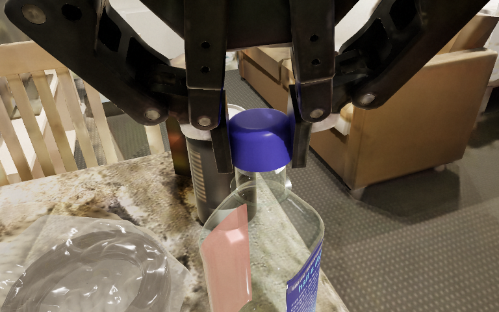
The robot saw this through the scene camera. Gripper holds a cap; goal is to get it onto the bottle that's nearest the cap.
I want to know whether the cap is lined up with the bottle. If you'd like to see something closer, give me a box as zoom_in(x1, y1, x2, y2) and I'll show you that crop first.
zoom_in(210, 120, 310, 220)
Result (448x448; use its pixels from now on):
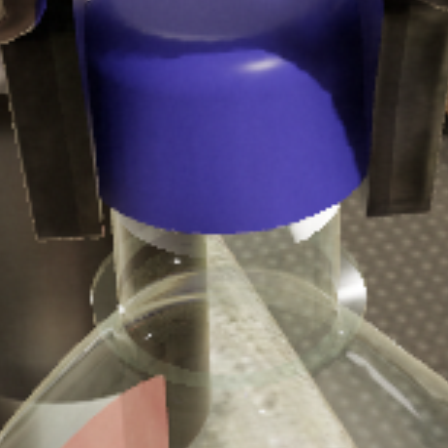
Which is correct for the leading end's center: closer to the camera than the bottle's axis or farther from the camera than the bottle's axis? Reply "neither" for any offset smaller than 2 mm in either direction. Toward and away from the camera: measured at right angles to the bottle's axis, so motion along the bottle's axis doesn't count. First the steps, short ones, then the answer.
Leading end at (228, 158), bottle at (225, 189)
Gap along the axis ≈ 3.7 mm
Pushed straight on, it lands at (229, 186)
Its miss has a component of 2.9 px farther from the camera
Scale that way ≈ 5.09 px/mm
Offset = 2.9 / 5.09 = 0.6 mm
Answer: neither
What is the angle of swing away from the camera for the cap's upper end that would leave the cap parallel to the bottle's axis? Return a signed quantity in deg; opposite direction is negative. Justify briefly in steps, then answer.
Leading end at (228, 158)
10 mm back along its center line: (223, 76)
If it were straight, that would be at (226, 78)
The difference has a component of 2.0 px farther from the camera
At about 4.76 px/mm, that's 2.0 / 4.76 = 0.4 mm
Its upper end leans asin(0.4 / 10) = 2° that way, so its leading end points closer to the camera
Answer: -2
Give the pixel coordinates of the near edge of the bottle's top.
(226, 259)
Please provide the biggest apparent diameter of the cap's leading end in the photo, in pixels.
286 px
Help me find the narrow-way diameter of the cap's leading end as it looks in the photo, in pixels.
146 px
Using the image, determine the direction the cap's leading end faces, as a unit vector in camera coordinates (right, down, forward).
[0.07, 0.86, 0.51]
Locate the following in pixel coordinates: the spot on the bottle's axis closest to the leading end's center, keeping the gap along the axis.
(224, 161)
